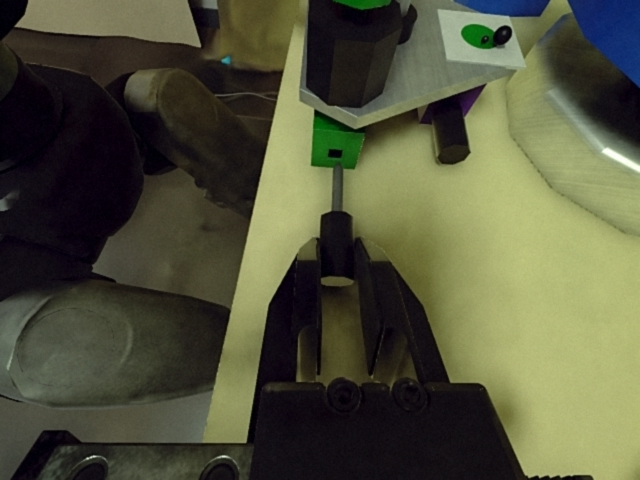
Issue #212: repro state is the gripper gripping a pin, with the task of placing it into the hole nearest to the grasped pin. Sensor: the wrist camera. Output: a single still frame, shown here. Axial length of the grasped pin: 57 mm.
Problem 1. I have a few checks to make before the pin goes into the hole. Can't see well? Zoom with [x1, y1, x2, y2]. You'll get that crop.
[280, 130, 380, 230]
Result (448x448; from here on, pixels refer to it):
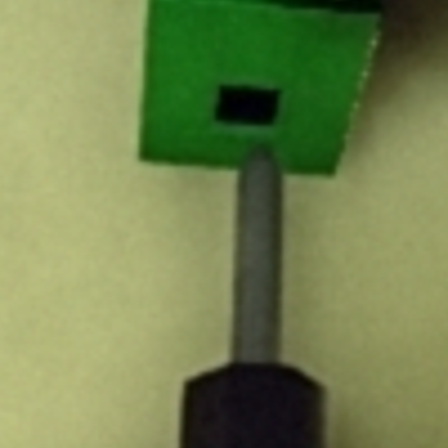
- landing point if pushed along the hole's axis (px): (261, 126)
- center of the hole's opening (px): (247, 110)
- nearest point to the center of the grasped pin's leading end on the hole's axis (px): (246, 131)
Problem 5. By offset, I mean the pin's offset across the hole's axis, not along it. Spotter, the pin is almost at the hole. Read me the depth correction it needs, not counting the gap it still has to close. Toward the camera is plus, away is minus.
+2.5 mm
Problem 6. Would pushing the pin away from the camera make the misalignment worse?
Yes
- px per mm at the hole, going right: 9.7
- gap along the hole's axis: 2.7 mm
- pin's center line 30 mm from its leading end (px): (254, 403)
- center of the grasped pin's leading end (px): (261, 147)
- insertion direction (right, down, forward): [0.06, -0.92, 0.40]
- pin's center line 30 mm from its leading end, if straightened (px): (251, 403)
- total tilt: 1°
